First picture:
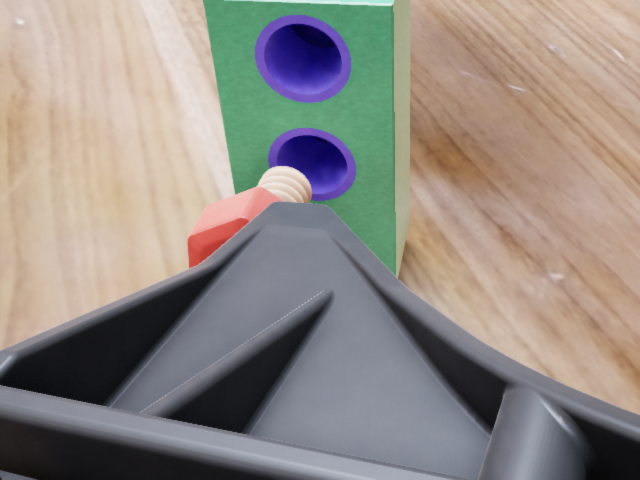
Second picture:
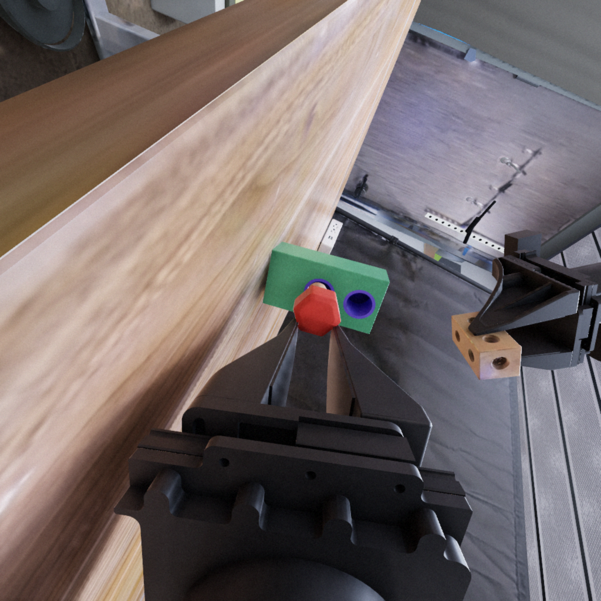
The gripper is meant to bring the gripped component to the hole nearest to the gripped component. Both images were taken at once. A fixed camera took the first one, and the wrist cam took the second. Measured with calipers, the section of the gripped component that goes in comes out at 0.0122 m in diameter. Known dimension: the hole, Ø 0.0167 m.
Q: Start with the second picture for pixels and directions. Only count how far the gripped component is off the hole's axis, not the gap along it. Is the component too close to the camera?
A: Yes.
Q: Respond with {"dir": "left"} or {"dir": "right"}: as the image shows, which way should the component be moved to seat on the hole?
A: {"dir": "right"}
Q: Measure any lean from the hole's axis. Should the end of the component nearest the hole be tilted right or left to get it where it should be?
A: right
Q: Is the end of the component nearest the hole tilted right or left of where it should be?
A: left
